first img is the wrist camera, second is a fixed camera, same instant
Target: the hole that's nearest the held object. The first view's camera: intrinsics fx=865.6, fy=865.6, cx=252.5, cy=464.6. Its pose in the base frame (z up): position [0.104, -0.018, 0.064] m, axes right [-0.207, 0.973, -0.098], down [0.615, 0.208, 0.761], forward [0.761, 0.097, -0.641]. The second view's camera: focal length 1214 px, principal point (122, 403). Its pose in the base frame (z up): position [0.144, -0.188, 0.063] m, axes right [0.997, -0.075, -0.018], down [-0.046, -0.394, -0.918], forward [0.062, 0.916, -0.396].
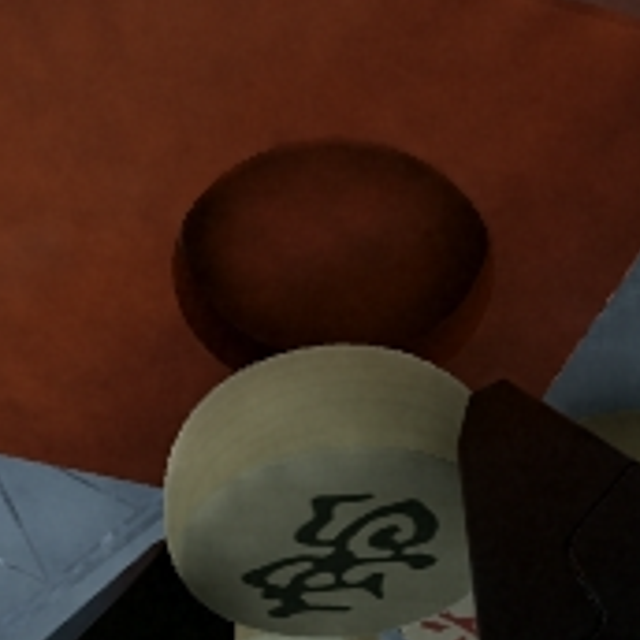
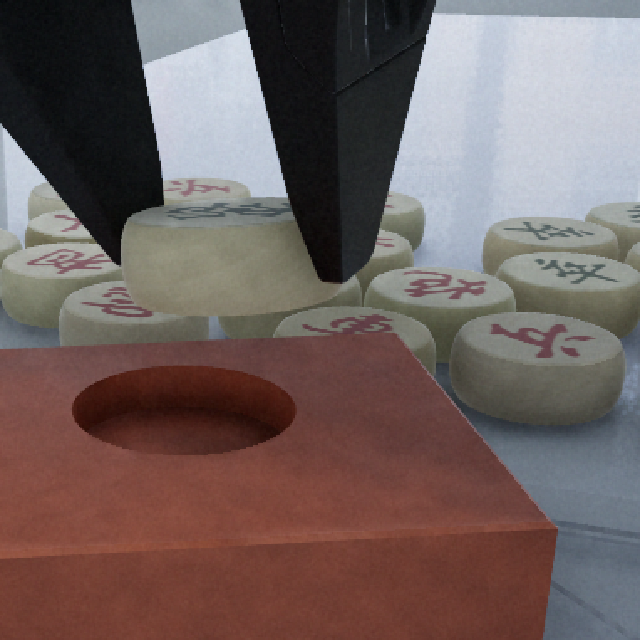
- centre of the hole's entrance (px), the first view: (329, 287)
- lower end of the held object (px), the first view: (330, 458)
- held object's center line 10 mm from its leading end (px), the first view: (338, 530)
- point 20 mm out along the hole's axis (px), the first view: (321, 410)
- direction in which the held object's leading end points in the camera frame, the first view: [-0.03, -0.75, 0.66]
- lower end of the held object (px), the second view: (235, 293)
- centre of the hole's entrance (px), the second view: (183, 406)
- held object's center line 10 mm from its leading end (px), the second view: (232, 232)
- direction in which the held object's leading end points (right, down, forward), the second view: [0.07, 0.96, 0.28]
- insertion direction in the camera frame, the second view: [0.02, 0.92, 0.40]
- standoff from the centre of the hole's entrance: 18.3 mm
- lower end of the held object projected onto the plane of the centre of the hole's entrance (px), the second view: (233, 396)
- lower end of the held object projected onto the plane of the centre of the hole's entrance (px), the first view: (336, 348)
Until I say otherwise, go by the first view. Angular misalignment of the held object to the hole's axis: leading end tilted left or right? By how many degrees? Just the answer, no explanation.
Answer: left, 7 deg
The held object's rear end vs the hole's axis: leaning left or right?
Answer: right
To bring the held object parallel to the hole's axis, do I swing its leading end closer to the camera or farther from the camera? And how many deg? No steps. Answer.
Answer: closer, 1 deg
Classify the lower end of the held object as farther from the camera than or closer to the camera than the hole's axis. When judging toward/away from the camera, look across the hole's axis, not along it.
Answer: farther
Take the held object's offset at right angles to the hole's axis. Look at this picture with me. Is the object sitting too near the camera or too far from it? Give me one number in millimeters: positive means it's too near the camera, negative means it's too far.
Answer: -9.5 mm
